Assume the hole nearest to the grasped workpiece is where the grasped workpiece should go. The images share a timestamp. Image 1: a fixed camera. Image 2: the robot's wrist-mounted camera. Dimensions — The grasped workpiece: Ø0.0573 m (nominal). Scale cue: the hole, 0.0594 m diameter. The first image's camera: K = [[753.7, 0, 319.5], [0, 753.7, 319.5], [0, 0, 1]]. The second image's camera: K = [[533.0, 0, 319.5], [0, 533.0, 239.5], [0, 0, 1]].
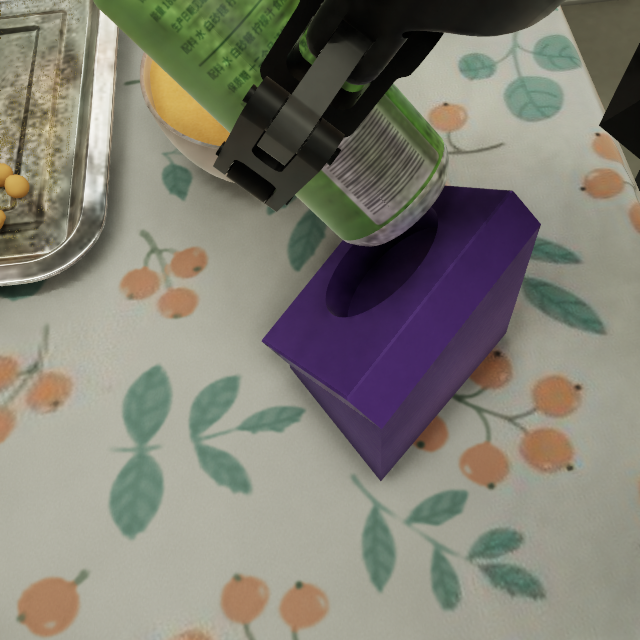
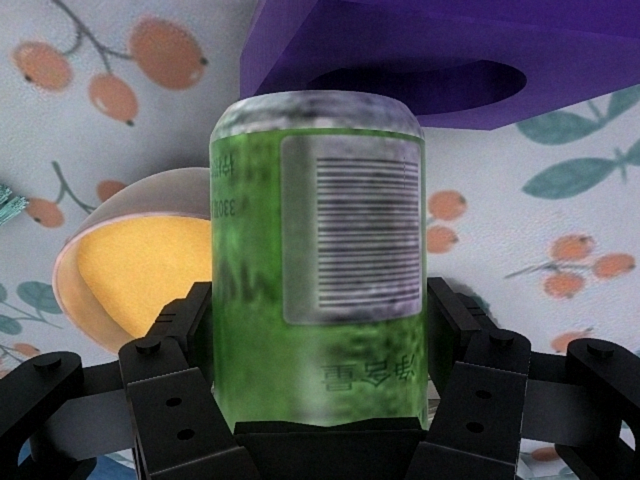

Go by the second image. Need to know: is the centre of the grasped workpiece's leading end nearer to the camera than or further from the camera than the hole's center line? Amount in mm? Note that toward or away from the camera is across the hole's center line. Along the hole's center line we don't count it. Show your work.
The second image: leading end at (317, 112), hole at (411, 92)
The first image: leading end at (402, 201), hole at (379, 259)
Let g be the gap along the axis, d the offset away from the second image's camera, and s the offset to the right in the second image
s ≈ -25.6 mm
In the second image it looks 4.1 mm out along the axis: 0.97 g + 0.25 d + 0.02 s = 4.1
In the first image it looks -23.8 mm across the axis (down is positive): 0.58 d + 0.82 s = -23.8
Solving: g = 6.0 mm, d = -4.8 mm
=> 4.8 mm nearer
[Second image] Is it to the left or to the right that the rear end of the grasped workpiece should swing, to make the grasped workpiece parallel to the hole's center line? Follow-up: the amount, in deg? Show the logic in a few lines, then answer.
Leading end at (317, 112)
50 mm back along its center line: (319, 297)
If it were straight, that would be at (318, 297)
The difference has a component of 1.3 px to the right
At about 3.67 px/mm, that's 1.3 / 3.67 = 0.4 mm
Its rear end leans asin(0.4 / 50) = 0° that way
=> 0°
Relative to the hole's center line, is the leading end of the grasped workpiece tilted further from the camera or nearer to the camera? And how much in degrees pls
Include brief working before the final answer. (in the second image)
If it were straight, the grasped workpiece would be seen about 77° from end-on
It's seen about 78° from end-on
Its rear end leans 78 - 77 = 1° further from the camera, so its leading end points nearer to the camera
=> 1° nearer
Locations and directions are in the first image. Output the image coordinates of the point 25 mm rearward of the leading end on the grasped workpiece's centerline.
(362, 160)
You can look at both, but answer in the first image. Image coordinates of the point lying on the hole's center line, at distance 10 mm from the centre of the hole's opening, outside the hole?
(363, 243)
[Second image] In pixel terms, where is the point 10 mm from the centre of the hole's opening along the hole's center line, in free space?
(411, 128)
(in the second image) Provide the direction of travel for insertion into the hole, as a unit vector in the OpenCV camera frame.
[-0.01, -1.00, -0.01]
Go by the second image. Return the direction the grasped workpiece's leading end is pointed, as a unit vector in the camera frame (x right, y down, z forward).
[-0.01, -1.00, -0.02]
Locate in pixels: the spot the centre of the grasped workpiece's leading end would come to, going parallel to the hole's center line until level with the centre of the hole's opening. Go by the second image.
(316, 90)
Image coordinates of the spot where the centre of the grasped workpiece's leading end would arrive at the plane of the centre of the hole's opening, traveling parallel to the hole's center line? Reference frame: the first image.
(411, 211)
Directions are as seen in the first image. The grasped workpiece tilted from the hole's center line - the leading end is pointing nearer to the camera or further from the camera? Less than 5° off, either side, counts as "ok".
ok
